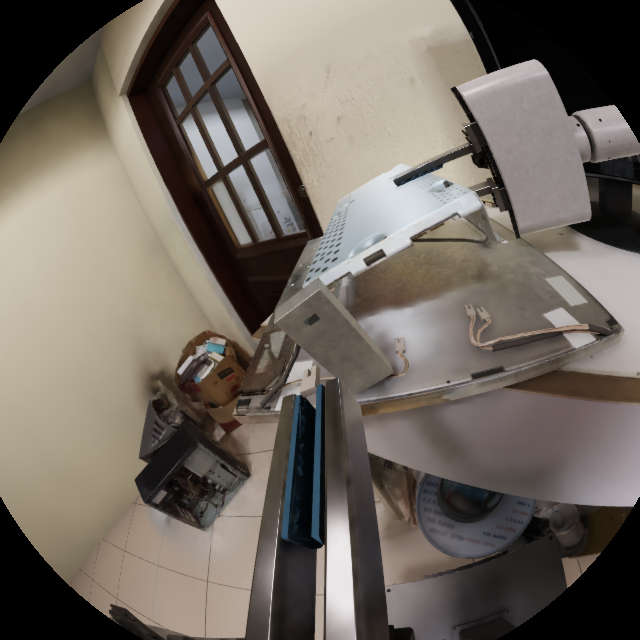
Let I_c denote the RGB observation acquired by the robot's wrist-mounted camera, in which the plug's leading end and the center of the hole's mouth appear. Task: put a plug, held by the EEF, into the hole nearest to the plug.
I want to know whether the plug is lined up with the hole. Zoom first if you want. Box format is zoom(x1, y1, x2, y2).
zoom(250, 280, 380, 410)
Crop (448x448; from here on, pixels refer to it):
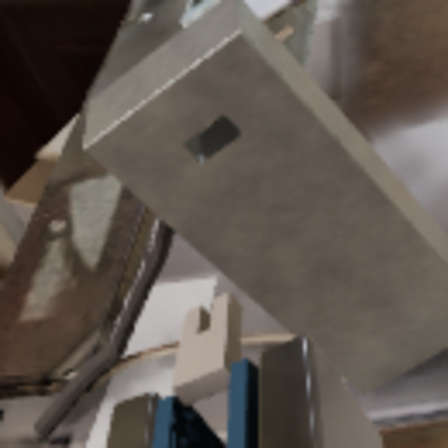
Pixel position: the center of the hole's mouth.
(212, 139)
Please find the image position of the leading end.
(214, 310)
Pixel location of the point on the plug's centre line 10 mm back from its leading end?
(207, 367)
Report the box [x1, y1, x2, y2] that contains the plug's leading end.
[184, 290, 244, 330]
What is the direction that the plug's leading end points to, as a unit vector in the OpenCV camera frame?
[0.05, -0.44, 0.90]
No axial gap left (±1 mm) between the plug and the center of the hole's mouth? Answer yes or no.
No
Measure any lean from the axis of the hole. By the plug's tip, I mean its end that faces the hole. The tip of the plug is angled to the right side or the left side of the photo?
It is angled to the right side.
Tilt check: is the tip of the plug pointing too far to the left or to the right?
right
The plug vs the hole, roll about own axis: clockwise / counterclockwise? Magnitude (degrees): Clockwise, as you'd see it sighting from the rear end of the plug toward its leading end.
Clockwise, 7 degrees
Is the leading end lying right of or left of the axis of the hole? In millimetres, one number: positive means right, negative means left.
-1
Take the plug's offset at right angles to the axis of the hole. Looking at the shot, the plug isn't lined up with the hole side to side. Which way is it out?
Left
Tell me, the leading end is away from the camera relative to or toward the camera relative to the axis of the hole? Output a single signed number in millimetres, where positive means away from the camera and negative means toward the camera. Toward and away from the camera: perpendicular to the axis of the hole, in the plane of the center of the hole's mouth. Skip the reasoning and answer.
5
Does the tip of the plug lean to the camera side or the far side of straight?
It leans to the far side, by 7°.
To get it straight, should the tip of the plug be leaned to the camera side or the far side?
Lean it 7° to the camera side.
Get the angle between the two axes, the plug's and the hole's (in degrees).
9 degrees
